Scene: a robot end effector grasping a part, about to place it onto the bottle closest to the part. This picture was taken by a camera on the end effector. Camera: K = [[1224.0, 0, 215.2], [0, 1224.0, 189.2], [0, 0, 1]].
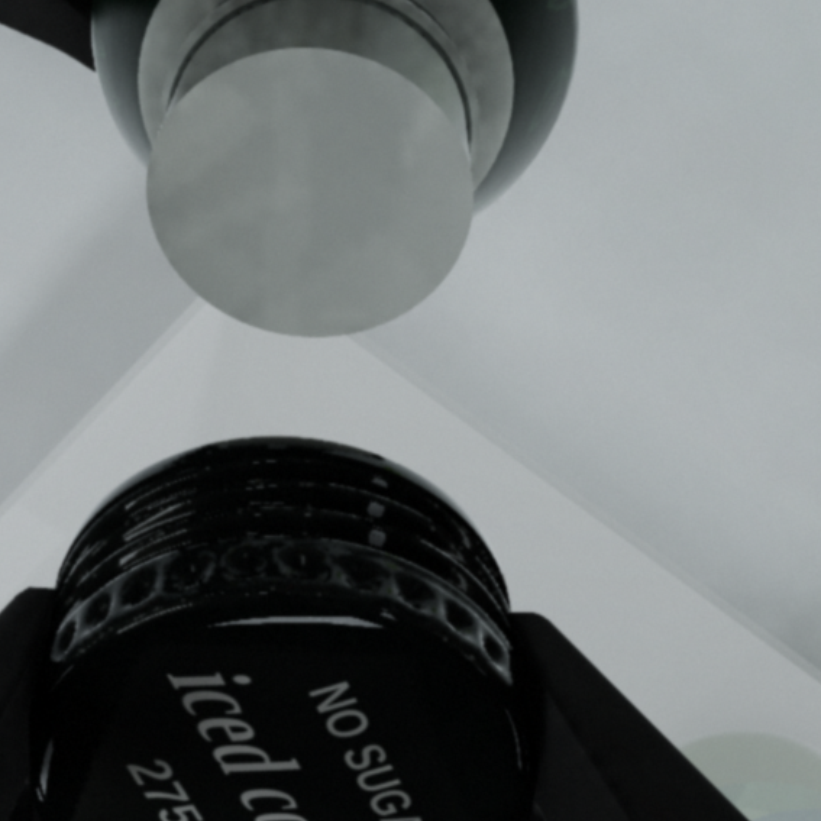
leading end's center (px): [279, 602]
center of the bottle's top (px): [306, 201]
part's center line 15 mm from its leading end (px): [278, 751]
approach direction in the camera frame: [0.13, -0.46, 0.88]
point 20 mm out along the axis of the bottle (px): [293, 307]
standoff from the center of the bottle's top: 33.7 mm
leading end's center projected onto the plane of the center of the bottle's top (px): [304, 372]
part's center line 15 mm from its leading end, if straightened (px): [263, 752]
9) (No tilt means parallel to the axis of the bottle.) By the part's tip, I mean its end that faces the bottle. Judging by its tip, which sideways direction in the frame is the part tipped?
Left
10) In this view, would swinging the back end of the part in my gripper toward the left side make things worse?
No
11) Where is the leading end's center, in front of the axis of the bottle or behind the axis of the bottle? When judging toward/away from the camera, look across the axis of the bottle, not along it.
behind
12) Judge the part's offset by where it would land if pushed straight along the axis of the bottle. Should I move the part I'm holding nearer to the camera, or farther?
I should move it nearer.
